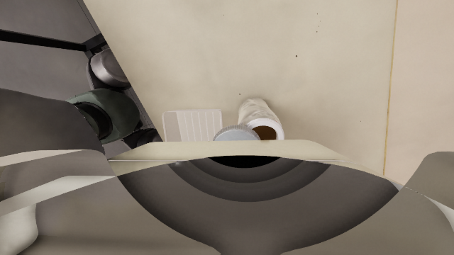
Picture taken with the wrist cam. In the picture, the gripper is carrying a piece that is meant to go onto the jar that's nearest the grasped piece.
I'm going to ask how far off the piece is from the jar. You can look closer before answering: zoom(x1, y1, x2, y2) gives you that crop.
zoom(160, 100, 300, 240)
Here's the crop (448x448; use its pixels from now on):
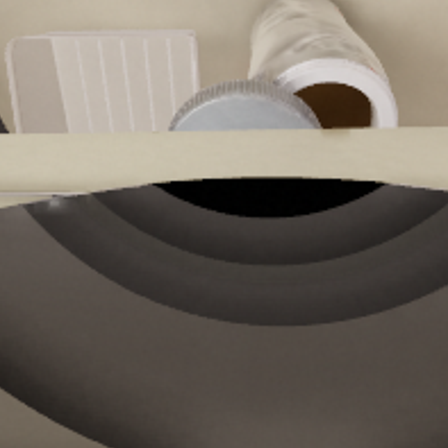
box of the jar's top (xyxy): [257, 66, 397, 188]
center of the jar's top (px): (325, 130)
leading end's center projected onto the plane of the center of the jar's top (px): (245, 144)
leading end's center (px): (244, 150)
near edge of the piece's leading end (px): (233, 79)
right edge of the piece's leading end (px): (325, 143)
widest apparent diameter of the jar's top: 141 px
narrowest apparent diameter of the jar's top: 120 px

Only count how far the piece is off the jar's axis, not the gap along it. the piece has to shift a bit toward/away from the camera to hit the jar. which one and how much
toward, 3 mm
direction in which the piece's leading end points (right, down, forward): [0.09, -0.43, 0.90]
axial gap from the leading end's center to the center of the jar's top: 4 mm
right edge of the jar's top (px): (398, 124)
